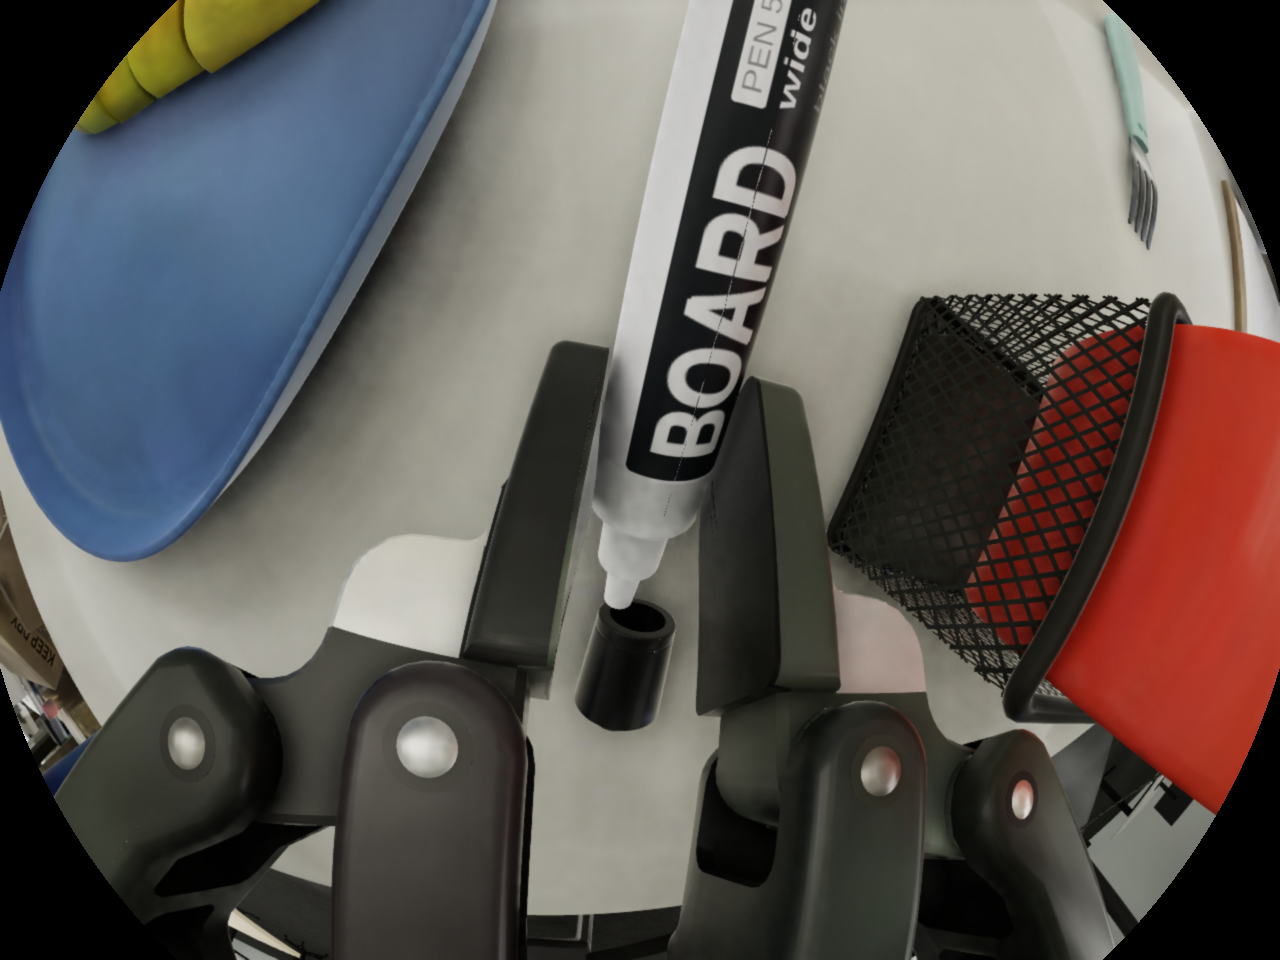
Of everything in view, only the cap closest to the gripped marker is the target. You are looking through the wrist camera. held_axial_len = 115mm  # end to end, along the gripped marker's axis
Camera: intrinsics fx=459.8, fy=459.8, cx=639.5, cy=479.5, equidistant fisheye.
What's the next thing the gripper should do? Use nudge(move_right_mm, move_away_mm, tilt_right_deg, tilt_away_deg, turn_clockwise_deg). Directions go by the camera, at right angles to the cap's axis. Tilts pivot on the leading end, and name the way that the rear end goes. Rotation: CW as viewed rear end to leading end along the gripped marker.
nudge(4.5, 1.8, -2, 22, 0)
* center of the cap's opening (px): (637, 616)
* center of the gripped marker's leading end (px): (617, 601)
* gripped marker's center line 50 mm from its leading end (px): (684, 342)
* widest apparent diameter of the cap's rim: 57 px
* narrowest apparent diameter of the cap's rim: 28 px
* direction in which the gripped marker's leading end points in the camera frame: [-0.19, 0.79, 0.58]
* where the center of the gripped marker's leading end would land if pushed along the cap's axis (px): (614, 615)
